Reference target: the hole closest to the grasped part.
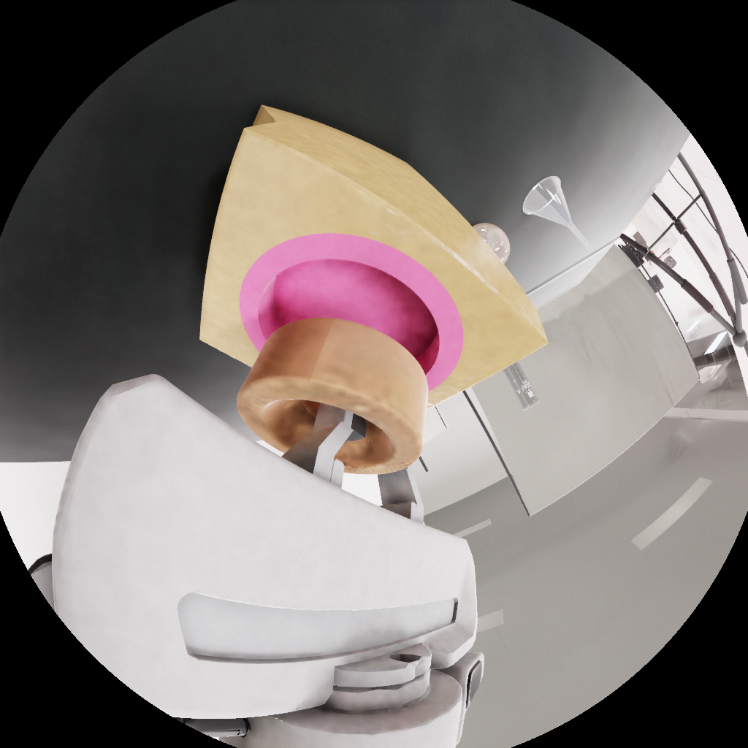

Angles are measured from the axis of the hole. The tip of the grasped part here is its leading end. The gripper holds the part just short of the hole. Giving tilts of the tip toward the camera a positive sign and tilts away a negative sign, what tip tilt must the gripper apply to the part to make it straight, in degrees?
+3°

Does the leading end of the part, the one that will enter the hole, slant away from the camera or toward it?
away

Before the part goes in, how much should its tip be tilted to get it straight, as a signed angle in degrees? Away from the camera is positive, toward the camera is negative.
-3°

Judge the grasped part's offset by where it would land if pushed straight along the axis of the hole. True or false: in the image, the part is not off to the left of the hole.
True

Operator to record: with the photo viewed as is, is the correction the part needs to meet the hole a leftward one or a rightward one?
Leftward

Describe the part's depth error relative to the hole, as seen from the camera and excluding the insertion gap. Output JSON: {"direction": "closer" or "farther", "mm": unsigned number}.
{"direction": "farther", "mm": 13.8}
